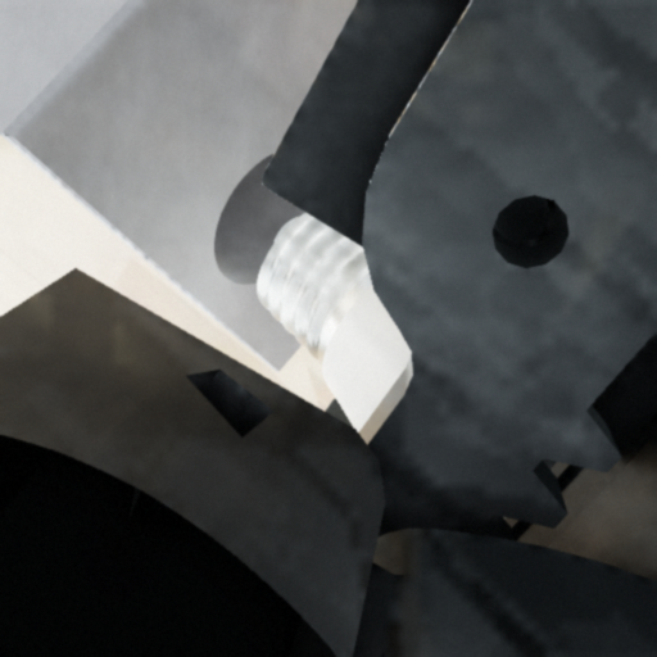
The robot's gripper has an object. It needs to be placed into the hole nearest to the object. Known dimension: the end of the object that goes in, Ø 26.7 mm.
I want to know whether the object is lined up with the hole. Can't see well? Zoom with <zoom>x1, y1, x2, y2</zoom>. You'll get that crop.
<zoom>150, 60, 430, 340</zoom>
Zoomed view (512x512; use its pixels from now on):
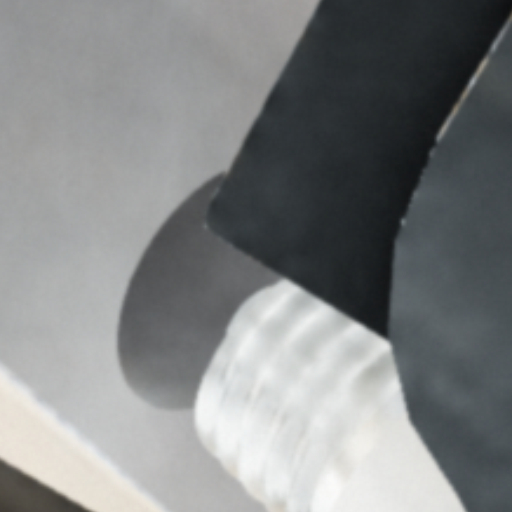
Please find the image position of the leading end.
(252, 314)
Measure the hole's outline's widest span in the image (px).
281 px
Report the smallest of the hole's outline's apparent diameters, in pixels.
165 px
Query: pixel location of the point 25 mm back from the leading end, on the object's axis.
(415, 463)
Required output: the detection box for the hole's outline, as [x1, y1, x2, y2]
[117, 159, 325, 410]
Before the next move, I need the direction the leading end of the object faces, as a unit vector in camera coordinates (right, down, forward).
[-0.65, -0.63, 0.43]
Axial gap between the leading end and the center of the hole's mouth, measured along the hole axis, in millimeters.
1.0 mm
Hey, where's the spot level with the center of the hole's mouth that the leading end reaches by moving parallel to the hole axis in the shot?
(245, 310)
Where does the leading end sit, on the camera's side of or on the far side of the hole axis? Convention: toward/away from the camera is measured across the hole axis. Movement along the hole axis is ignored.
Far side
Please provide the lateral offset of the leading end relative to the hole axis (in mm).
4.7 mm
